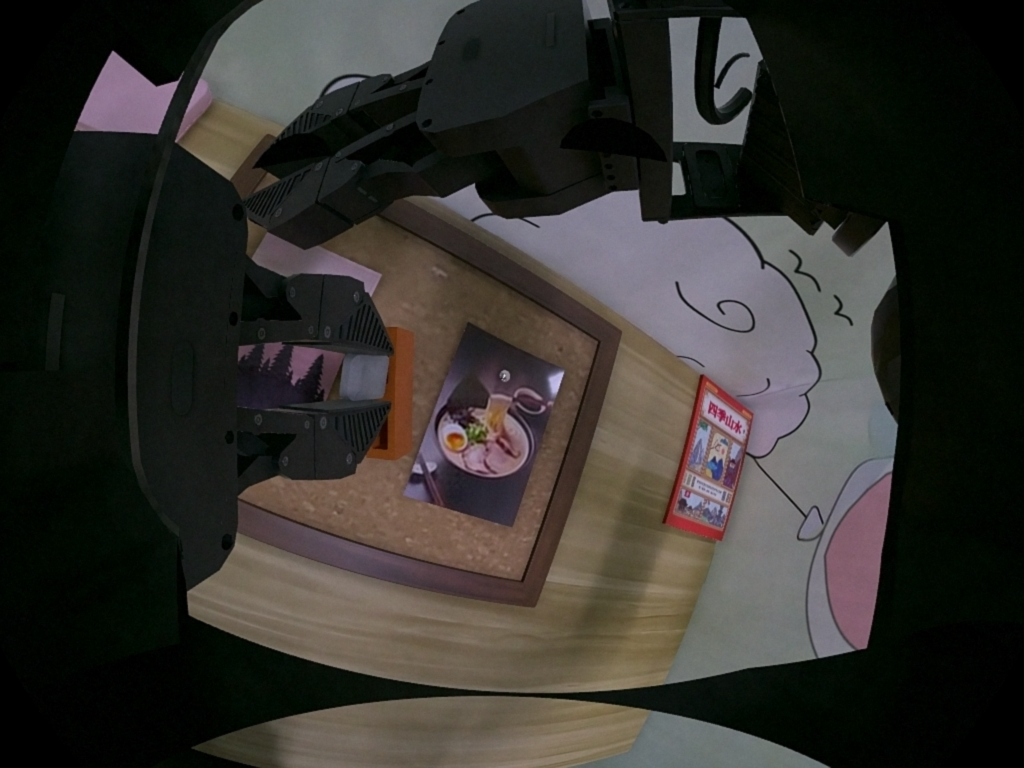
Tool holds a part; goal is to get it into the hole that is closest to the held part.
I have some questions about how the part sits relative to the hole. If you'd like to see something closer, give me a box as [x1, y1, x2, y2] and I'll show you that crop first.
[320, 330, 450, 460]
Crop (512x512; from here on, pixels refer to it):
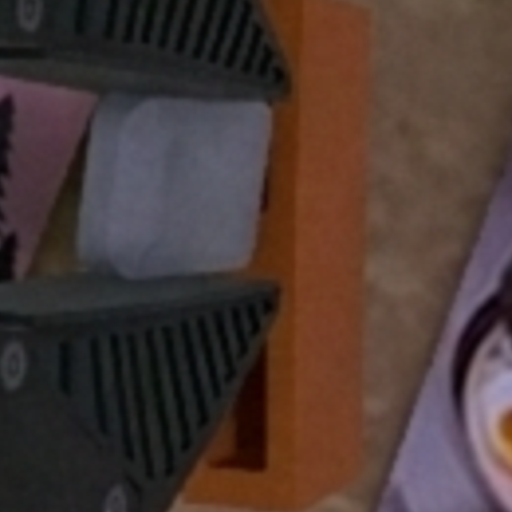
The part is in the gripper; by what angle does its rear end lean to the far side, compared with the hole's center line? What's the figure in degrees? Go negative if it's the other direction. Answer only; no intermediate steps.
-1
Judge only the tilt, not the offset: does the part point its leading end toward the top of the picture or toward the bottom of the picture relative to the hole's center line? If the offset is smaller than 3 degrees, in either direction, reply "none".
none
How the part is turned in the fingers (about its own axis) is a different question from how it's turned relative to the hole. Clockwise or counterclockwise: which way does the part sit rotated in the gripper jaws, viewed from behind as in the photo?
Clockwise
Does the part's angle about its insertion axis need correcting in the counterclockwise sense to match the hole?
Yes.
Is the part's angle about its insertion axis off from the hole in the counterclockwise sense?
No.
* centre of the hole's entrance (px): (237, 123)
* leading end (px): (237, 181)
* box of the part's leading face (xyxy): [200, 99, 276, 263]
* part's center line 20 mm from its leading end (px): (183, 183)
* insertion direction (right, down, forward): [0.08, -0.02, 1.00]
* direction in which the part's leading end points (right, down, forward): [0.06, -0.03, 1.00]
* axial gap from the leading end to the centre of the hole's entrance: 0.2 mm
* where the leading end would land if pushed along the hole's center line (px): (238, 181)
